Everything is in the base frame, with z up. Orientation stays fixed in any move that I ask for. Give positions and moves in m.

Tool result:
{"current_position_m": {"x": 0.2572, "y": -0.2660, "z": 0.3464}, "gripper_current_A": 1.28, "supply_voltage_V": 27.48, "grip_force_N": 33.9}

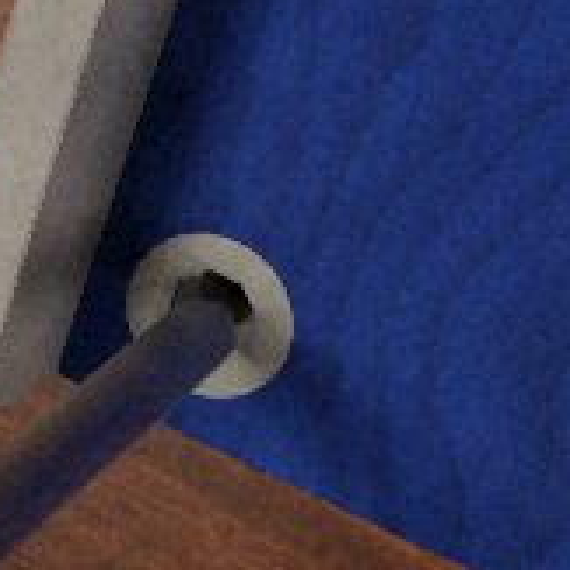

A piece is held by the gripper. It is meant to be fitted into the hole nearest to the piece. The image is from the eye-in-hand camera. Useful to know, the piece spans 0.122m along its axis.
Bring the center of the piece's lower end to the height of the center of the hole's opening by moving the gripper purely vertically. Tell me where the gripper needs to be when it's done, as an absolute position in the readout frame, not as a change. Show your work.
Now at {"x": 0.2572, "y": -0.2660, "z": 0.3464}
Move by {"x": 0.0000, "y": 0.0000, "z": -0.0028}
x: 0.2572 + 0.0000 = 0.2572
y: -0.2660 + 0.0000 = -0.2660
z: 0.3464 - 0.0028 = 0.3436
=> {"x": 0.2572, "y": -0.2660, "z": 0.3436}
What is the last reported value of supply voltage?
27.48 V
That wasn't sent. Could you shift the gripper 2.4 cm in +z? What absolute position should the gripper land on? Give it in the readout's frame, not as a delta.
{"x": 0.2572, "y": -0.2660, "z": 0.3704}
